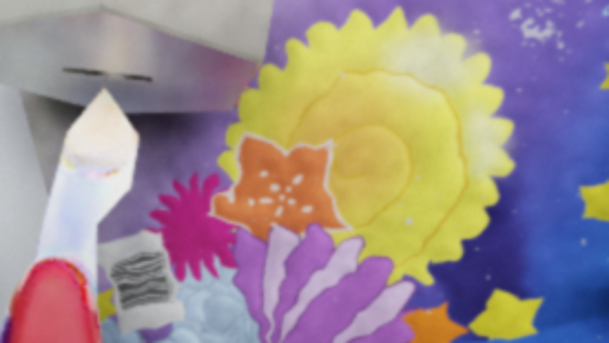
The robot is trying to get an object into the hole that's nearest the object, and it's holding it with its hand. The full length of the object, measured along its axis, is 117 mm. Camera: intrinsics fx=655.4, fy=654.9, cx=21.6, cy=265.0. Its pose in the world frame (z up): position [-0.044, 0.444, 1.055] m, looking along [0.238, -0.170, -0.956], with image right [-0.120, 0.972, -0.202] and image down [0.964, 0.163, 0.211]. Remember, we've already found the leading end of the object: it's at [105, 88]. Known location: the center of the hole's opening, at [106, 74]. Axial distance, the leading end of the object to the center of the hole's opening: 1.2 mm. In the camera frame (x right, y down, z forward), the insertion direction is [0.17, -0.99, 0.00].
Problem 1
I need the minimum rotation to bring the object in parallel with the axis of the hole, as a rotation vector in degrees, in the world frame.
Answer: [1, -1, -4]

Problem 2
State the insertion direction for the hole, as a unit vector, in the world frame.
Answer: [-0.97, 0.00, -0.24]

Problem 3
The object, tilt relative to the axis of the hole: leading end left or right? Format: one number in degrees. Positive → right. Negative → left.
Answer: -4

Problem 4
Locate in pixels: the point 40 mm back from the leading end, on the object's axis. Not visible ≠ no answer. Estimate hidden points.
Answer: [85, 310]

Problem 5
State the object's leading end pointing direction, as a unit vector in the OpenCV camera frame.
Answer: [0.09, -1.00, -0.01]

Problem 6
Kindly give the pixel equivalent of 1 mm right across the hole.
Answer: 5.8

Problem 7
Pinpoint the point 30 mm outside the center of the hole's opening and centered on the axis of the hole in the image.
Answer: [77, 245]

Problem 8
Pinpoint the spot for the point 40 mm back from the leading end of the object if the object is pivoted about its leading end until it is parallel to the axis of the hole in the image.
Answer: [68, 308]

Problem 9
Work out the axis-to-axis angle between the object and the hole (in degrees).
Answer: 4°
